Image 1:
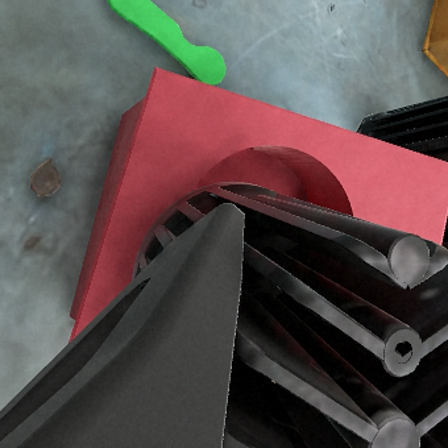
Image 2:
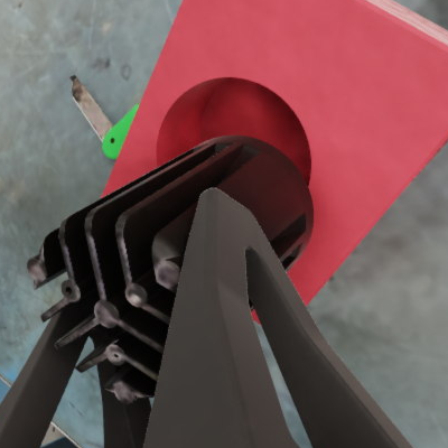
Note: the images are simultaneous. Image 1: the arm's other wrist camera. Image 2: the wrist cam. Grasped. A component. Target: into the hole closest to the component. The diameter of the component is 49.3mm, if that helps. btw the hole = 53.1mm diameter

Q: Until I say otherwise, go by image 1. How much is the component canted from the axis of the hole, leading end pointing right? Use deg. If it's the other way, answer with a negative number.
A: -2
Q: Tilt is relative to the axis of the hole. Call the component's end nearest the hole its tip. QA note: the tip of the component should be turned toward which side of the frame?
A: Right
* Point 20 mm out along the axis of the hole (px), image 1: (296, 252)
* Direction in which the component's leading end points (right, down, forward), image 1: [-0.34, 0.07, 0.94]
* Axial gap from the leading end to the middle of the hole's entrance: 4 mm
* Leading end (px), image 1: (229, 275)
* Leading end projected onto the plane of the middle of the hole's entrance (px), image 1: (226, 271)
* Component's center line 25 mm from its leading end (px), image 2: (204, 237)
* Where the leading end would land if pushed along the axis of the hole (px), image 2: (241, 208)
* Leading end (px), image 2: (236, 211)
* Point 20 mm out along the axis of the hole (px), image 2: (201, 180)
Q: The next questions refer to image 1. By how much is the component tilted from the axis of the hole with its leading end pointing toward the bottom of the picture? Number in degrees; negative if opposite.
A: 0
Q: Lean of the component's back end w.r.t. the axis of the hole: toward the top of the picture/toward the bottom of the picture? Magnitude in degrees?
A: 0°
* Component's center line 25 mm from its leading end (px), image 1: (256, 303)
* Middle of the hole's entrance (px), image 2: (227, 163)
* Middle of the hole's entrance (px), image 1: (271, 238)
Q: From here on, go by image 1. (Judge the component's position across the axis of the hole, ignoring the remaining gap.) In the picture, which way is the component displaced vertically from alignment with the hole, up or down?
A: Down
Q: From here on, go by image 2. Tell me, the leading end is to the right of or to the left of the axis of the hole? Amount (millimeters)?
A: 6 mm right
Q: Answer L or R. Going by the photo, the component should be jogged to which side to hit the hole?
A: L
